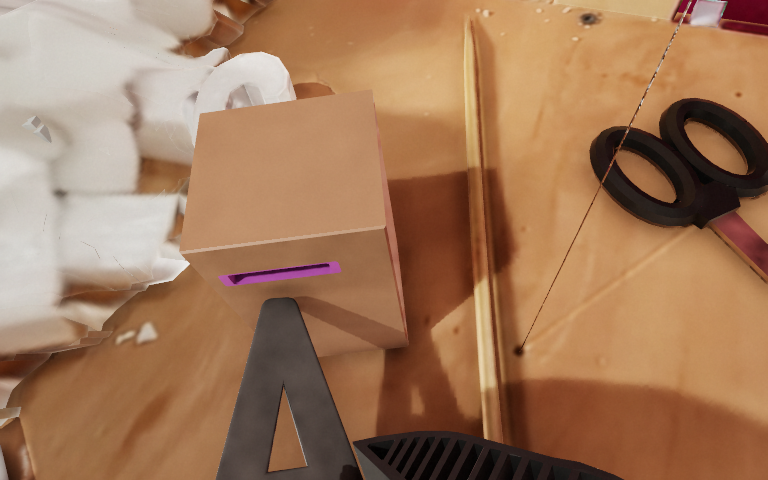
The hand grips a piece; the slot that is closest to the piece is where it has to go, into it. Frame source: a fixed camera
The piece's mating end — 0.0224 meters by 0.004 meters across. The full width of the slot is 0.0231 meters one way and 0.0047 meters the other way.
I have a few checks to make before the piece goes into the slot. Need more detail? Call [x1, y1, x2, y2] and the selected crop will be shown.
[80, 160, 400, 480]
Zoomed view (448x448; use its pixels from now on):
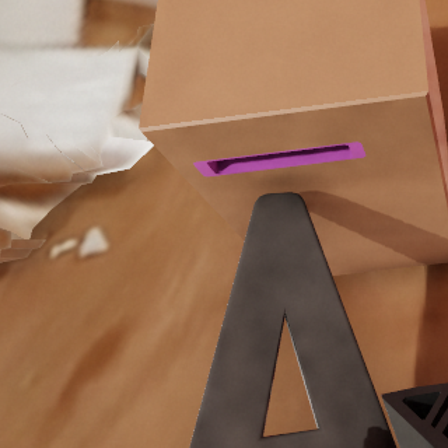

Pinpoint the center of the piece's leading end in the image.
(279, 196)

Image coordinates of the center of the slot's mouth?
(280, 159)

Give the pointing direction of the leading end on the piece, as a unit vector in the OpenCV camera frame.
[-0.14, -0.88, 0.45]

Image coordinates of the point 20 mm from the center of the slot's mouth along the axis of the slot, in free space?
(277, 280)

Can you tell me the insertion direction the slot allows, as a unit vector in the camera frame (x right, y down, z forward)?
[-0.08, -0.85, 0.52]

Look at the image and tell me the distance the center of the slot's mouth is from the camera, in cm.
11.4 cm

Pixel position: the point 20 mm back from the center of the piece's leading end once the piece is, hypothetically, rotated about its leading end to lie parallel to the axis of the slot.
(275, 313)

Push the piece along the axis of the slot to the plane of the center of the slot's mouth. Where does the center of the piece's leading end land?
(279, 184)

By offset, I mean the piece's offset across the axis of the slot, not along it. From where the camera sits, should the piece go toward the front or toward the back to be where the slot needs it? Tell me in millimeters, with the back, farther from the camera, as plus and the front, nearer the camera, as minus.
-9.1 mm

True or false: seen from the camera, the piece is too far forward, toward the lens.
False

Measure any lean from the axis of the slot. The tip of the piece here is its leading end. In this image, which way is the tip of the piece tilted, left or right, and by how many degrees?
Left, 4 degrees

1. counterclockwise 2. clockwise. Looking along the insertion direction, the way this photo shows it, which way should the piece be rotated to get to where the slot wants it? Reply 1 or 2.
1

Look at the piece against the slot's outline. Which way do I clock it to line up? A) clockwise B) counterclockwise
B

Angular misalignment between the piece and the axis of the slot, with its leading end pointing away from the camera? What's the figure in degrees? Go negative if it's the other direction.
-3

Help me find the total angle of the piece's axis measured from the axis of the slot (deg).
5
